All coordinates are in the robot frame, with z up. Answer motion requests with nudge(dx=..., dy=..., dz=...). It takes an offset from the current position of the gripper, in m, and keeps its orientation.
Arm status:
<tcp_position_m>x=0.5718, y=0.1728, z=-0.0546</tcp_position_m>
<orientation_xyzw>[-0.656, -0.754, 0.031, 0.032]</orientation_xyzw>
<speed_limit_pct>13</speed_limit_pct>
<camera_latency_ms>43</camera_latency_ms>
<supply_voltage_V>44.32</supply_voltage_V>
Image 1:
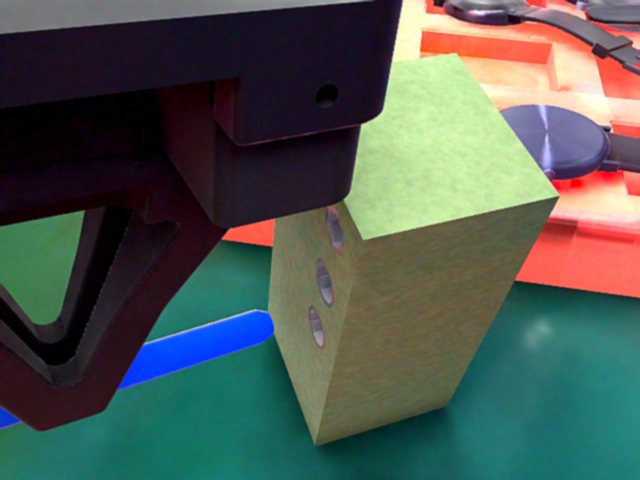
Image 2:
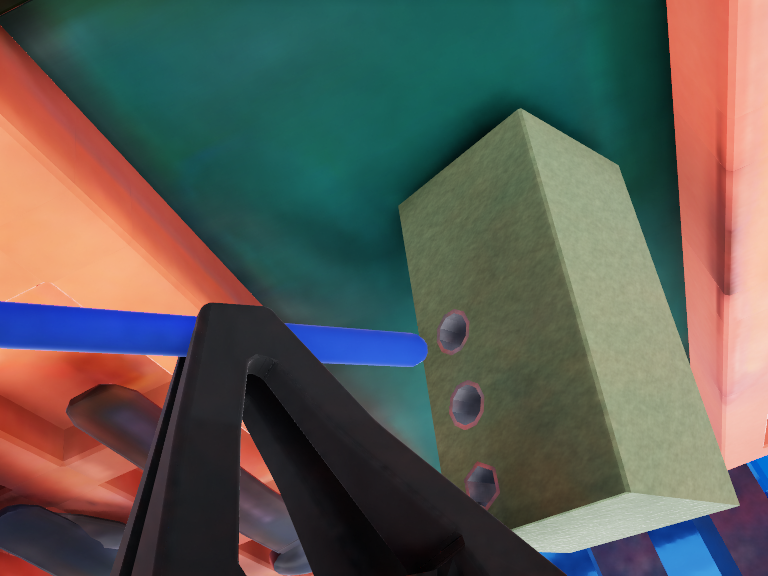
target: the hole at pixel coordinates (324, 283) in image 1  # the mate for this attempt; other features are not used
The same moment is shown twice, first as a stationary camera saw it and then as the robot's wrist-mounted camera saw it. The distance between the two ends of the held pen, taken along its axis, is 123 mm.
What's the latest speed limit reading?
13%

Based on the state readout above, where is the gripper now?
x=0.5718, y=0.1728, z=-0.0546
